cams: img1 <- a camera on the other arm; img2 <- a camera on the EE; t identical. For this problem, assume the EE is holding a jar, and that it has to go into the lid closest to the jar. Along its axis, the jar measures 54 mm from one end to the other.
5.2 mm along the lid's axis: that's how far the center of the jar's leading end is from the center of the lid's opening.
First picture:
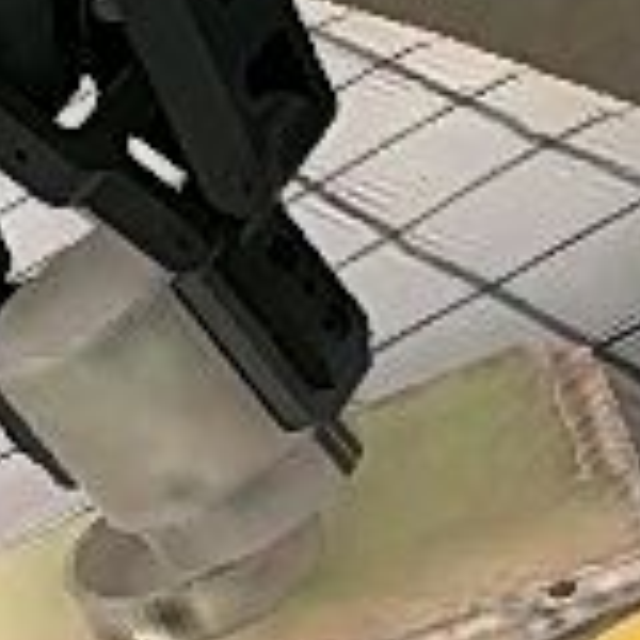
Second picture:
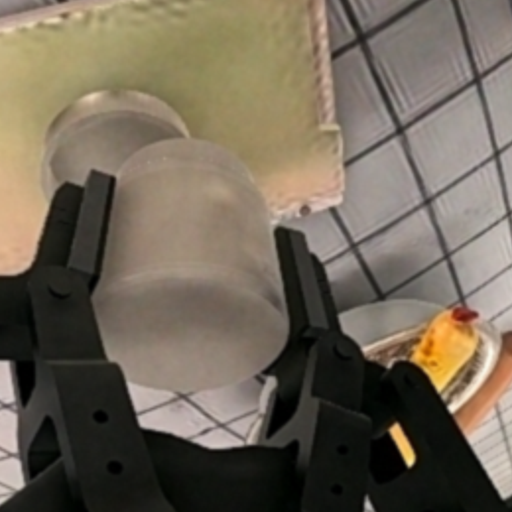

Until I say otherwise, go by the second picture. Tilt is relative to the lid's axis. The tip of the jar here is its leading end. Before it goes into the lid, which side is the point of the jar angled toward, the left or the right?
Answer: It's angled toward the right.

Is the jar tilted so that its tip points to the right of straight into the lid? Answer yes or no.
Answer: yes

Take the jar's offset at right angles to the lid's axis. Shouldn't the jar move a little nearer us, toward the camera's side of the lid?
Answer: Yes

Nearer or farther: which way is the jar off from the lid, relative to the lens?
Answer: Farther
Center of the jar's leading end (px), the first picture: [259, 493]
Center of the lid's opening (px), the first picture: [179, 529]
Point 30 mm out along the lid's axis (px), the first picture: [110, 404]
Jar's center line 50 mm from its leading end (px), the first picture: [98, 296]
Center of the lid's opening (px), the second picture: [119, 178]
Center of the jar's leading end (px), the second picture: [184, 195]
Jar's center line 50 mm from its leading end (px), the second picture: [184, 331]
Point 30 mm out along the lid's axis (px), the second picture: [129, 248]
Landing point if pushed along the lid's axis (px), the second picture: [181, 185]
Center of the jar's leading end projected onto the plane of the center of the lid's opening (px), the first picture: [271, 515]

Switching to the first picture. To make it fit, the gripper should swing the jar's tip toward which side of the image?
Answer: Left

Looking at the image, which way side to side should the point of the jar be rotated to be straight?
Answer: Left
